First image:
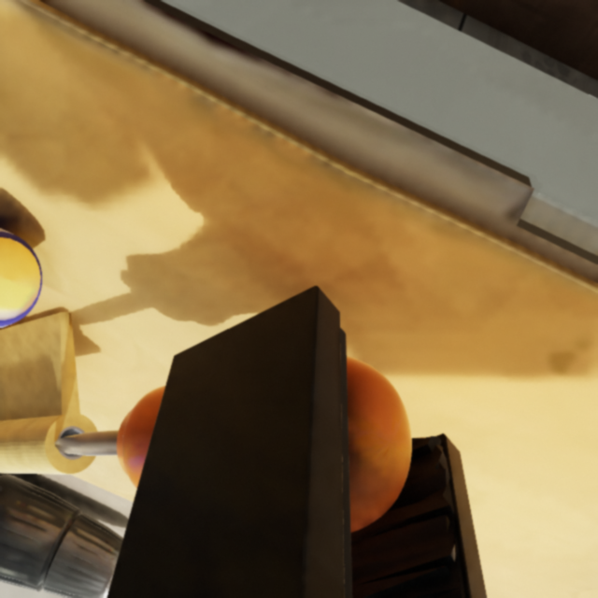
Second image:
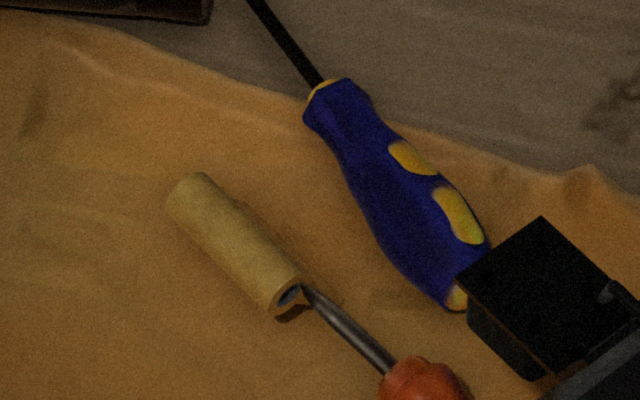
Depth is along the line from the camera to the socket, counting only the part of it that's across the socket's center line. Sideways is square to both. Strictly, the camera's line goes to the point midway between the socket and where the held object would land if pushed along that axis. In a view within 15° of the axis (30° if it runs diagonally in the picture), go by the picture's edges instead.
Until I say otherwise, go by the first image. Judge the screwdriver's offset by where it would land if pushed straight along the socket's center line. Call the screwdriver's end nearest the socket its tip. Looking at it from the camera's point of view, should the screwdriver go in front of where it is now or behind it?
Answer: behind
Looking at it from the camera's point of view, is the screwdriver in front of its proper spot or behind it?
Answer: front
